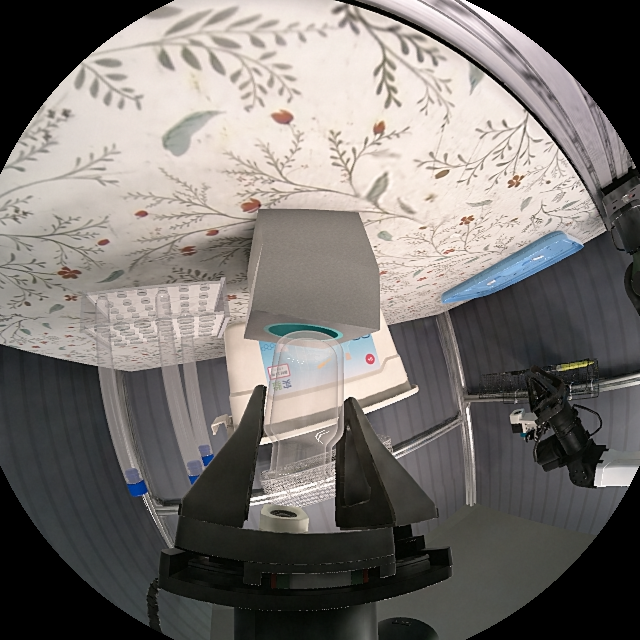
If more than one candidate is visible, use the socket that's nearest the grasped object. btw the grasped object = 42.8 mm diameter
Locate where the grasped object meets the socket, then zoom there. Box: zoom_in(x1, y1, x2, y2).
zoom_in(220, 270, 490, 540)
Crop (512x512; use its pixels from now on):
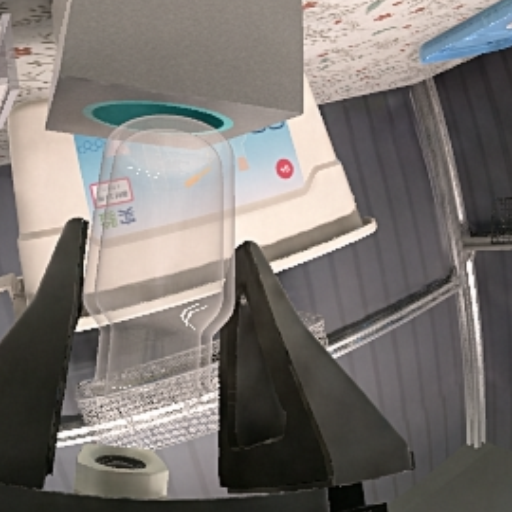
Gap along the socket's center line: 8.1 mm
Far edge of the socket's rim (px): (157, 132)
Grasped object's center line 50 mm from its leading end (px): (158, 294)
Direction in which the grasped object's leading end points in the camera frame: [0.04, -0.79, 0.61]
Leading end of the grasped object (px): (169, 145)
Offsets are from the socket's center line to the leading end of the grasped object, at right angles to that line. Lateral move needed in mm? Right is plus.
-4.7 mm
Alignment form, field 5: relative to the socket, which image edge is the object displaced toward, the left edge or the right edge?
Right edge
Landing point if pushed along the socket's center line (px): (171, 121)
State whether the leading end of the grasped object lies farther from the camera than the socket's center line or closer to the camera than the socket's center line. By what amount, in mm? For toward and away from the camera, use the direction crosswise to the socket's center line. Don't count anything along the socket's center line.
Unclear from this view: probably between 10.0 mm closer and 3.0 mm farther. A closer look or another angle would help.
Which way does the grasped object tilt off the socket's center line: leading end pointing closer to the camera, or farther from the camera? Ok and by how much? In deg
Farther, 22°
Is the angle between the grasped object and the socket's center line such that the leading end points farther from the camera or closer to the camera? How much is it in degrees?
Farther, 22°
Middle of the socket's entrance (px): (157, 120)
